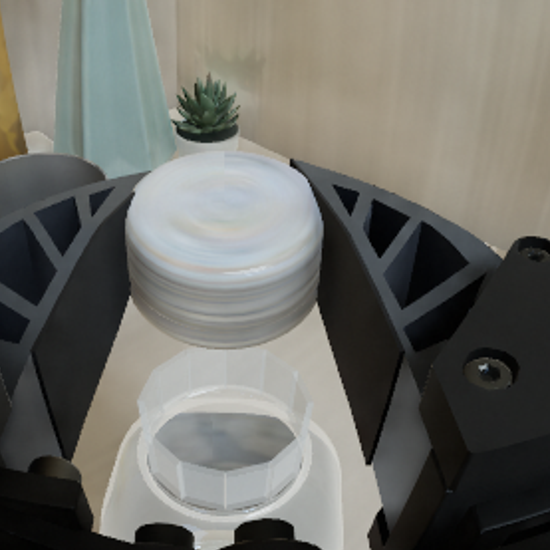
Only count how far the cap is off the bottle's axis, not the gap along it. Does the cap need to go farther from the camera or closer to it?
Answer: Closer to the camera, by 22.4 mm.
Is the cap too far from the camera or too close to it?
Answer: Too far from the camera, by 22.4 mm.
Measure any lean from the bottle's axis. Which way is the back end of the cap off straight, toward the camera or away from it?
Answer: Toward the camera, by 4.6°.
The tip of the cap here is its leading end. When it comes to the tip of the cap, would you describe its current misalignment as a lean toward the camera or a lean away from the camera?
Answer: Away
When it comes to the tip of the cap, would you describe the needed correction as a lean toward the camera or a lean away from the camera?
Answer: Toward
